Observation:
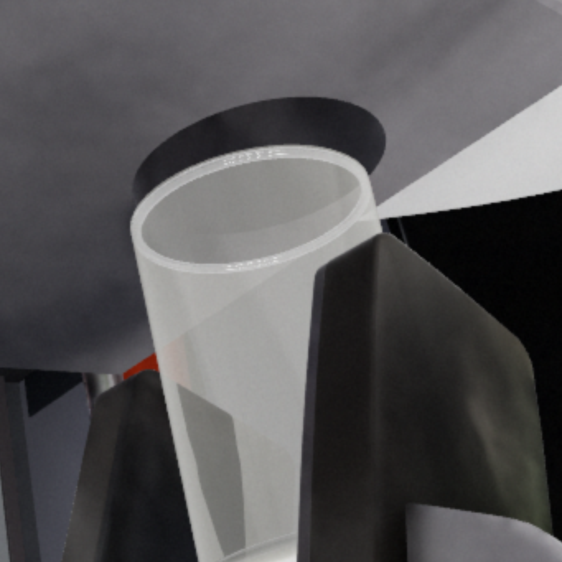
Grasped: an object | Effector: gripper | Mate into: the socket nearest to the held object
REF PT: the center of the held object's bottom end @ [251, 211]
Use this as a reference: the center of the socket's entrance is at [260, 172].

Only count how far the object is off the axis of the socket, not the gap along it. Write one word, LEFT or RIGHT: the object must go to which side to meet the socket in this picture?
RIGHT
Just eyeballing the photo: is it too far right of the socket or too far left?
It's too far left.
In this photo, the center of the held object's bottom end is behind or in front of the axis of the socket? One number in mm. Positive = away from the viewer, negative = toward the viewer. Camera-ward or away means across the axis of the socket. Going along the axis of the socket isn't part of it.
+3.4
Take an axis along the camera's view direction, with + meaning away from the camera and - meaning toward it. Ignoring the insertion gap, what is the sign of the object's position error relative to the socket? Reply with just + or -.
+
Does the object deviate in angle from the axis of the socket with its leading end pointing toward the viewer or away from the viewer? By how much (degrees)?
1° away
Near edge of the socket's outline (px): [244, 104]
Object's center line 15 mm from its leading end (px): [283, 351]
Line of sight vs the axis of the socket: 62°
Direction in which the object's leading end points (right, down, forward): [-0.21, -0.87, 0.45]
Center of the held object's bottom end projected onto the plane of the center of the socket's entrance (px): [246, 192]
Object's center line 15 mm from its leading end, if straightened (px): [286, 351]
